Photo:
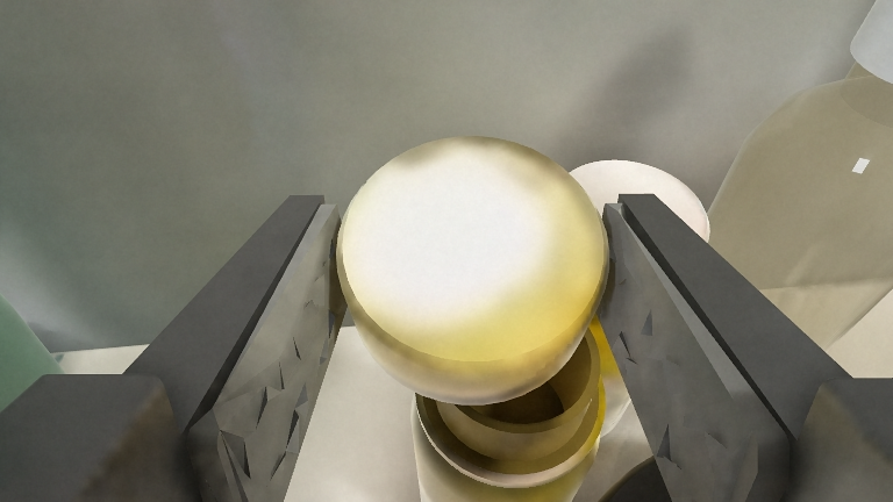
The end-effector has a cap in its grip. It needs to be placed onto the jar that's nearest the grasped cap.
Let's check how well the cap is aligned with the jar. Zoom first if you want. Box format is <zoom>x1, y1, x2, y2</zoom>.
<zoom>280, 42, 740, 502</zoom>
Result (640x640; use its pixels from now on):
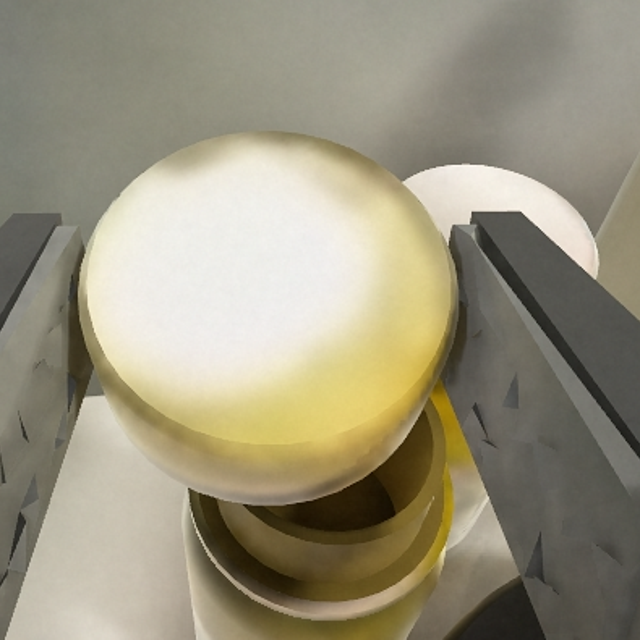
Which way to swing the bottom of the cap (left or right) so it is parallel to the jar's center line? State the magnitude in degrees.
1 degree right
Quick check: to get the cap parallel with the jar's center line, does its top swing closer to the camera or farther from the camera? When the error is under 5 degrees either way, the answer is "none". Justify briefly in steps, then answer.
Bottom at [264, 344]
10 mm back along its center line: [266, 295]
If it were straight, that would be at [267, 275]
The difference has a component of 18.0 px closer to the camera
At about 8.59 px/mm, that's 18.0 / 8.59 = 2.1 mm
Its top leans asin(2.1 / 10) = 12° that way, so its bottom points farther from the camera
Final answer: farther
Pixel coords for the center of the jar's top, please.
[328, 431]
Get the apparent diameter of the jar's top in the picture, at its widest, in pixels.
238
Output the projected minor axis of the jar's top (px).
202
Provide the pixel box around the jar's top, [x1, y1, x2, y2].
[213, 340, 447, 543]
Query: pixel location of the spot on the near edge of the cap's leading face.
[239, 507]
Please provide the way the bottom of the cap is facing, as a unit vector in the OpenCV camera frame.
[0.02, 0.49, 0.87]
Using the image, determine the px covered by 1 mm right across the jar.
9.0
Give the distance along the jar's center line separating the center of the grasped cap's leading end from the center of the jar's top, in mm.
15.3
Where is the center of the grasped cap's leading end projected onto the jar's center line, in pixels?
[343, 350]
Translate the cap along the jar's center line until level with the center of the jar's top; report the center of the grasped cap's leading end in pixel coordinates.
[259, 425]
